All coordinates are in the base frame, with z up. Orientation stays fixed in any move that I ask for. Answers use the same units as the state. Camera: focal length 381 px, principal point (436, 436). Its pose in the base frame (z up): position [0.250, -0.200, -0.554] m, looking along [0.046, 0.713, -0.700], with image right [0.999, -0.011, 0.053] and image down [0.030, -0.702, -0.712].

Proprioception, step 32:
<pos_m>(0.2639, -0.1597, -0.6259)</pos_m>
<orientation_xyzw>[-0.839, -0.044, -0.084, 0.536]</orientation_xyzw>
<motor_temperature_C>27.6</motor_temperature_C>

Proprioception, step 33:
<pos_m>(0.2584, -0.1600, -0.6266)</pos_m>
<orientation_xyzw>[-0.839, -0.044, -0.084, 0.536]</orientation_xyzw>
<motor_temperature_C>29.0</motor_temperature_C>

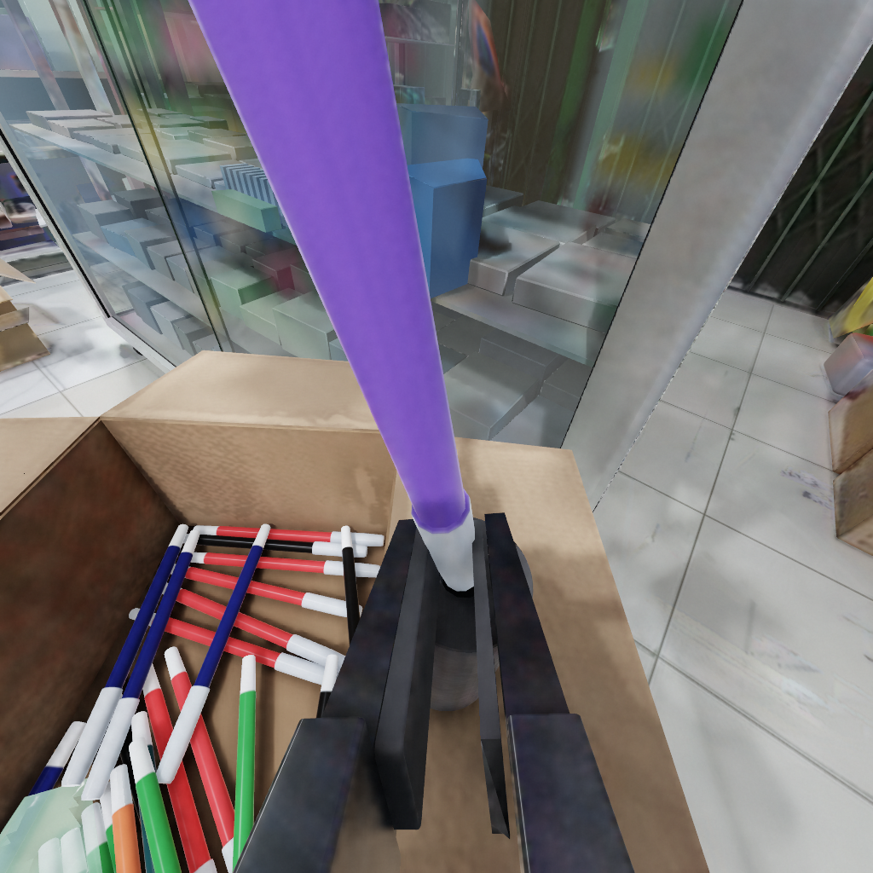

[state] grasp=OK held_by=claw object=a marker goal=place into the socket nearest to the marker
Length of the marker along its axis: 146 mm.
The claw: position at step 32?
(0.2639, -0.1597, -0.6259)
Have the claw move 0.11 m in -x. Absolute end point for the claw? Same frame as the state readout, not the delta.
(0.1484, -0.1600, -0.6266)
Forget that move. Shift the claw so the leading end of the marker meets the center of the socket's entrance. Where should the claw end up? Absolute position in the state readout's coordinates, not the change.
(0.2590, -0.1594, -0.6277)
